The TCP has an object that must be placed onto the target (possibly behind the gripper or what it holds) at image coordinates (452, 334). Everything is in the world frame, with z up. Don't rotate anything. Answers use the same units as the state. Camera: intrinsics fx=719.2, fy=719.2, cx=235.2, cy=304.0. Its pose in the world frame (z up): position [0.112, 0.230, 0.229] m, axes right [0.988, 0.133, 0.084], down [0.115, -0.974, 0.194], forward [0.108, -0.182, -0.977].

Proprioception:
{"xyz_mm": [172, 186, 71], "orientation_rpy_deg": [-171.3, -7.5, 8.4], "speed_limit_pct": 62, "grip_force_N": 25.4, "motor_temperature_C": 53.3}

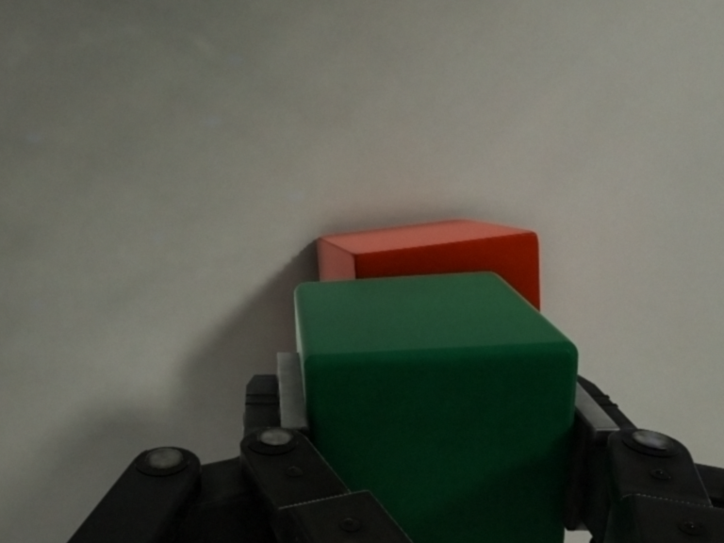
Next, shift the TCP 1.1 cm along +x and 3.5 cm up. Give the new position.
[183, 186, 106]

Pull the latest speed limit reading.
62%
